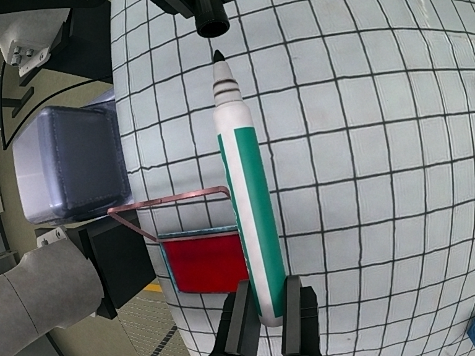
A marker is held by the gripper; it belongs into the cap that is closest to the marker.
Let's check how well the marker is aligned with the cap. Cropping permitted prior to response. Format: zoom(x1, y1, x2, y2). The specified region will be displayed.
zoom(150, 0, 270, 120)
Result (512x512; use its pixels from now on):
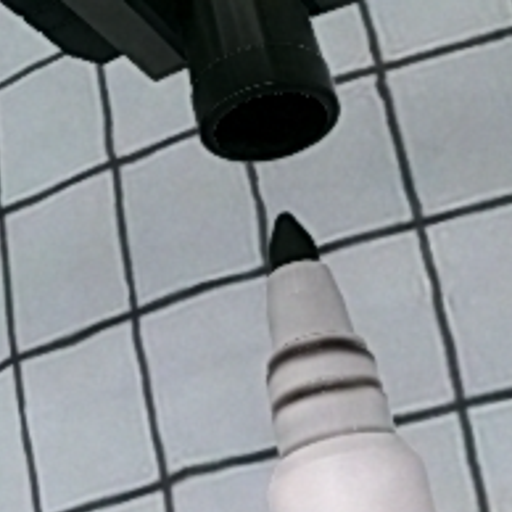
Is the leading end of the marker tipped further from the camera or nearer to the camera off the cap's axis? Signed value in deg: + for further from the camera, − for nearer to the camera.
2
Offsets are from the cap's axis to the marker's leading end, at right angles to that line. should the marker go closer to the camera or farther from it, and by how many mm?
closer to the camera, 1.1 mm
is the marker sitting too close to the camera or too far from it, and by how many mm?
too far from the camera, 1.1 mm
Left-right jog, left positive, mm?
-1.0 mm
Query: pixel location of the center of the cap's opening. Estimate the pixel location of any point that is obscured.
x=271, y=126
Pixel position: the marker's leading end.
x=283, y=214
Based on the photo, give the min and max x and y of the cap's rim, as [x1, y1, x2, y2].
[214, 93, 327, 157]
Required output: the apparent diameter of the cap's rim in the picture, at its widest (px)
115 px
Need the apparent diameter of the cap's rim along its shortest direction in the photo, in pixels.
60 px
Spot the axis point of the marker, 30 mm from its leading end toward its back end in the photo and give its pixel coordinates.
x=342, y=462
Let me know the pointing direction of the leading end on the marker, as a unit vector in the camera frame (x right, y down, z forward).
[-0.22, -0.98, -0.02]
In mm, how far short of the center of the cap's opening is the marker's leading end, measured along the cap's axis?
11.4 mm
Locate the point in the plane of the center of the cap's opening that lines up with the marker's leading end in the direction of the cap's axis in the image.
x=263, y=133
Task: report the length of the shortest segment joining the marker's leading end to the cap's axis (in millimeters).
1.5 mm
